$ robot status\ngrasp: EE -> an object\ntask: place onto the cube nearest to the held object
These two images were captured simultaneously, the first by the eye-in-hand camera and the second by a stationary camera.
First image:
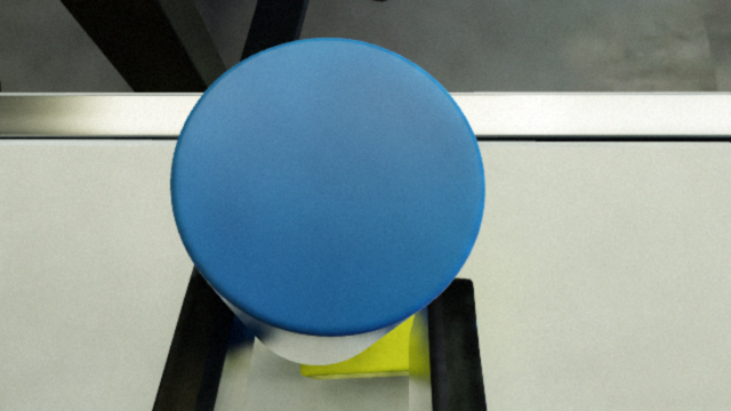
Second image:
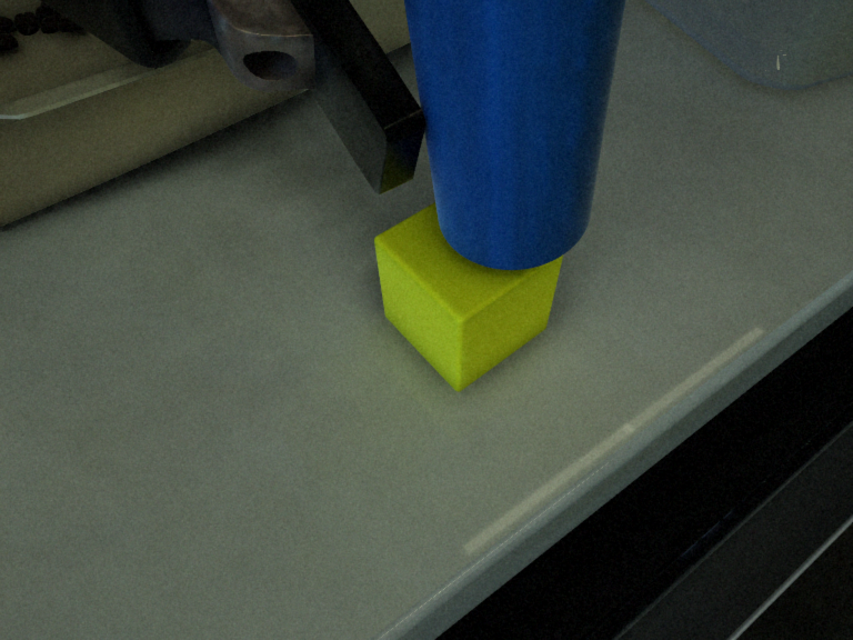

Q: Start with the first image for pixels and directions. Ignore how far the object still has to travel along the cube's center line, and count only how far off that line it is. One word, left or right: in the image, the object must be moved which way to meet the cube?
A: right
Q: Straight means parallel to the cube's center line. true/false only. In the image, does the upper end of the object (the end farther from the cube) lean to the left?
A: false
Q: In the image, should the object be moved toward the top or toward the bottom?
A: Bottom
